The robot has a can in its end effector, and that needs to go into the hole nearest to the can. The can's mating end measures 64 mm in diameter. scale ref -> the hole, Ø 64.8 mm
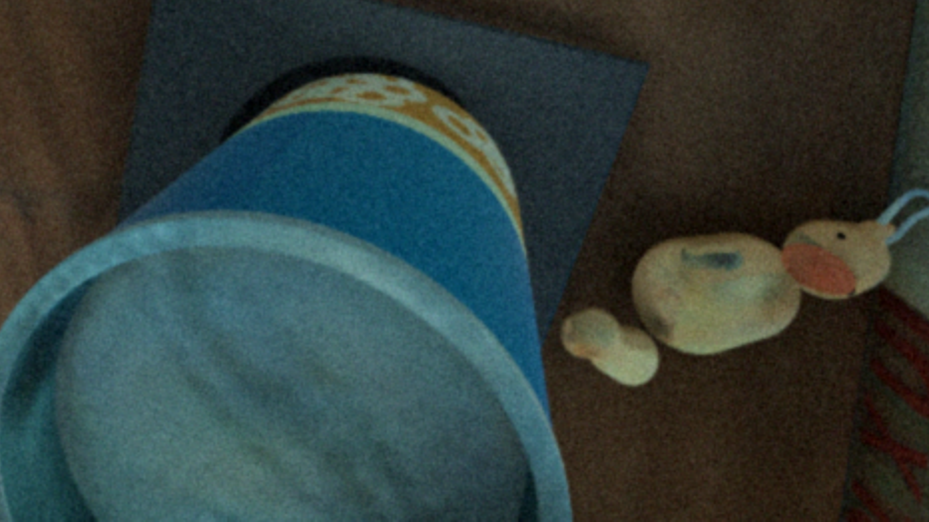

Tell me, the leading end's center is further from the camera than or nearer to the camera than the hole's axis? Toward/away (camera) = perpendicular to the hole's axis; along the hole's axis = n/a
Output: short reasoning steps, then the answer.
Leading end at (367, 218), hole at (352, 193)
Gap along the axis ≈ 9.8 mm
Pushed straight in, it lands at (362, 198)
Its miss has a component of 7.0 px further from the camera
Scale that way ≈ 3.92 px/mm
Offset = 7.0 / 3.92 = 1.8 mm
=> further
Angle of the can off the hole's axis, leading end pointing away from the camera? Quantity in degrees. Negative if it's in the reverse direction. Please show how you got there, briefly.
Leading end at (367, 218)
50 mm back along its center line: (312, 353)
If it were straight, that would be at (406, 384)
The difference has a component of 41.4 px nearer to the camera
At about 5.61 px/mm, that's 41.4 / 5.61 = 7.4 mm
Its back end leans asin(7.4 / 50) = 9° that way, so its leading end points further from the camera
=> 9
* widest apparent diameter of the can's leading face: 298 px
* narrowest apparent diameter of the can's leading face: 272 px
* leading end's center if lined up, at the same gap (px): (356, 213)
